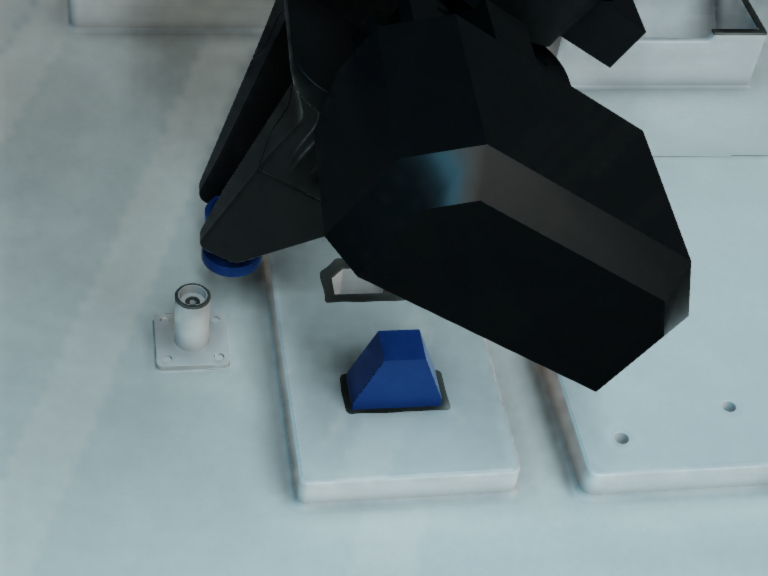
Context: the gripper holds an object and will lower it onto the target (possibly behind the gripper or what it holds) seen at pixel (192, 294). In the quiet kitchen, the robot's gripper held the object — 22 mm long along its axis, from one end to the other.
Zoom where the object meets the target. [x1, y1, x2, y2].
[130, 180, 330, 380]
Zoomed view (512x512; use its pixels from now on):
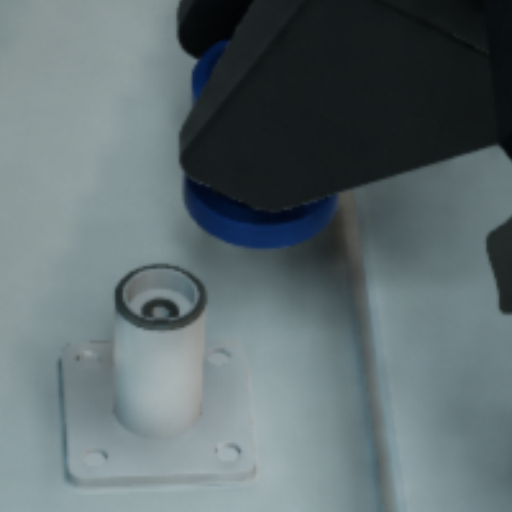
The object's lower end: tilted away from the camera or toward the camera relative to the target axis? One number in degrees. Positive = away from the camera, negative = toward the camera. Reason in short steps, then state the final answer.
If it were straight, the object would be seen about 46° from end-on
It's seen about 46° from end-on
Its top leans 46 - 46 = 0°
Answer: 0
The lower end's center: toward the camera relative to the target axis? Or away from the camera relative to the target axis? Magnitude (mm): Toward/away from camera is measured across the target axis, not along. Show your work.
Lower end at (260, 198), target at (160, 294)
Gap along the axis ≈ 4.8 mm
Pushed straight on, it lands at (258, 234)
Its miss has a component of 63.8 px away from the camera
Scale that way ≈ 7.6 px/mm
Offset = 63.8 / 7.6 = 8.4 mm
Answer: away, 8.4 mm
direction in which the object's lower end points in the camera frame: [-0.11, 0.71, 0.70]
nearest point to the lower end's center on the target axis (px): (161, 257)
